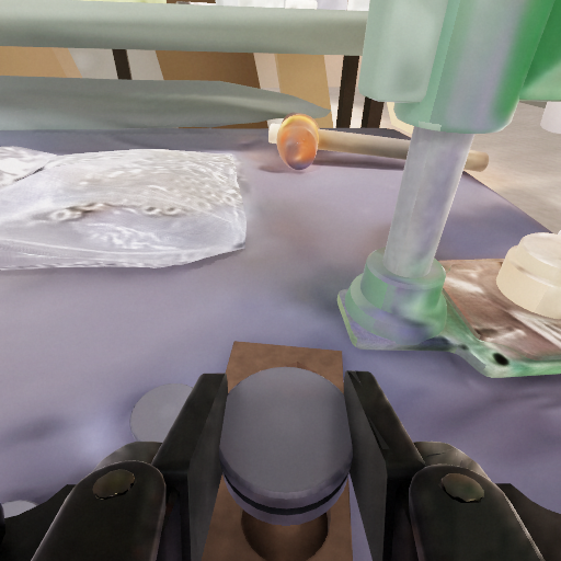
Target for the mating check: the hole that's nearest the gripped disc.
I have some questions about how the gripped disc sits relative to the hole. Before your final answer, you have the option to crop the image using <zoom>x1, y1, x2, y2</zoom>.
<zoom>150, 281, 430, 561</zoom>
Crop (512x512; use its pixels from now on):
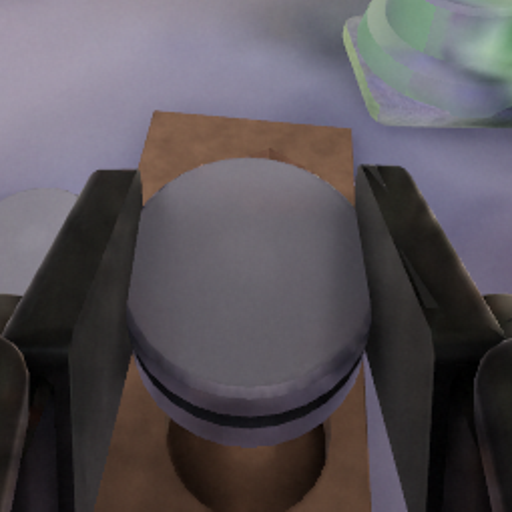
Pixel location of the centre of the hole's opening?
(248, 419)
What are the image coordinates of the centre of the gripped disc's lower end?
(248, 318)
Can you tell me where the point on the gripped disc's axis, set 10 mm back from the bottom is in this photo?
(248, 280)
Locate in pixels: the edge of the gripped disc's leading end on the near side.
(237, 450)
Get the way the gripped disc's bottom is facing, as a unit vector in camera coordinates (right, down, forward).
[0.01, 0.81, 0.59]
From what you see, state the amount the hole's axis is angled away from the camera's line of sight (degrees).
21
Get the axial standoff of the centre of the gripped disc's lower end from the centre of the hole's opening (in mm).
60.3
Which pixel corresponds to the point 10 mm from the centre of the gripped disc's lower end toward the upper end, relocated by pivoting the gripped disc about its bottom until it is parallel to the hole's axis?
(250, 280)
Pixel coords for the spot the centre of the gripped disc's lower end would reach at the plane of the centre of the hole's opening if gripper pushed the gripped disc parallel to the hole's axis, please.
(237, 476)
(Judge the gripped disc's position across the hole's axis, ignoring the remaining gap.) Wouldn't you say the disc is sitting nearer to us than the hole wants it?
Yes
